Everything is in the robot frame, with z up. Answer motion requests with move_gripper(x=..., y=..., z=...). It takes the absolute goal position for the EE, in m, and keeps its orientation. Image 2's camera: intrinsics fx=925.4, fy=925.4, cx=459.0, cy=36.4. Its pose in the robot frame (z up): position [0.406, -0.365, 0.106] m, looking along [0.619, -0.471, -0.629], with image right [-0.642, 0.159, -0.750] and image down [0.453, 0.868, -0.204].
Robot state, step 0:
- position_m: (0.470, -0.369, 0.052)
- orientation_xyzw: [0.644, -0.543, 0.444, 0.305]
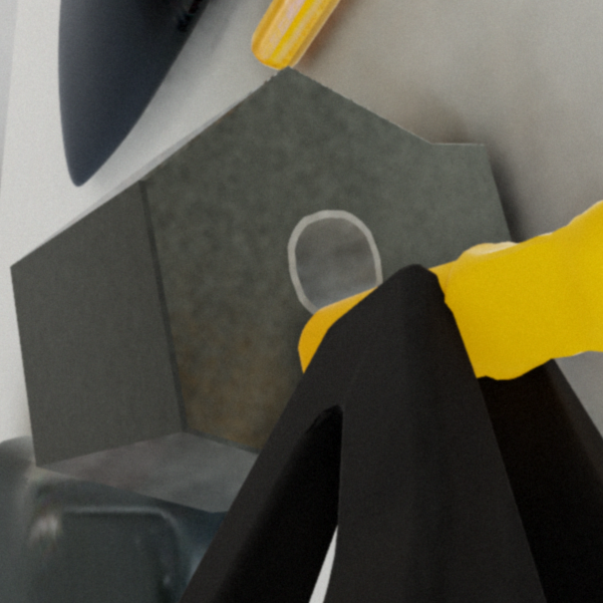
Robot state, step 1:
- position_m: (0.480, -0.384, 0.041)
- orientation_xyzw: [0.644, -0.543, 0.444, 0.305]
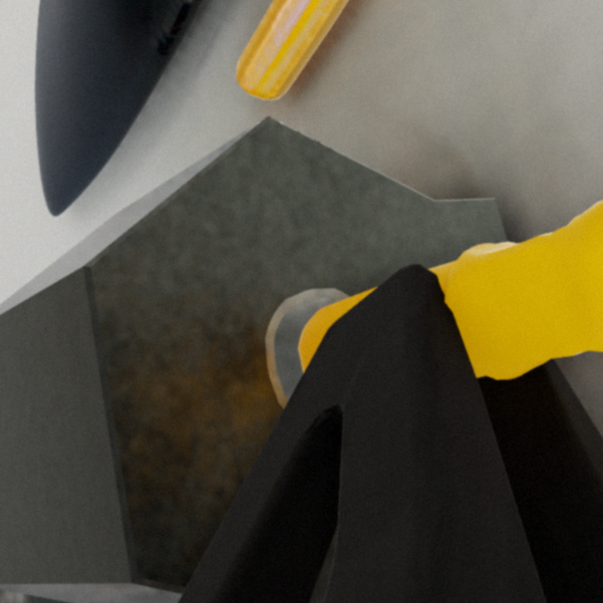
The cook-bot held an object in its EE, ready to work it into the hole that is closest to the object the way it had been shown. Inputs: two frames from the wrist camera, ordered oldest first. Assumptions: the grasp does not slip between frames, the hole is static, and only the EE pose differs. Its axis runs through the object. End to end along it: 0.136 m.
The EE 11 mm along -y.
move_gripper(x=0.480, y=-0.395, z=0.041)
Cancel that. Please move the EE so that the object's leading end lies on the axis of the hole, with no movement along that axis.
move_gripper(x=0.480, y=-0.384, z=0.041)
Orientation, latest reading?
[0.644, -0.543, 0.444, 0.305]
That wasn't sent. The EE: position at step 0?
(0.470, -0.369, 0.052)
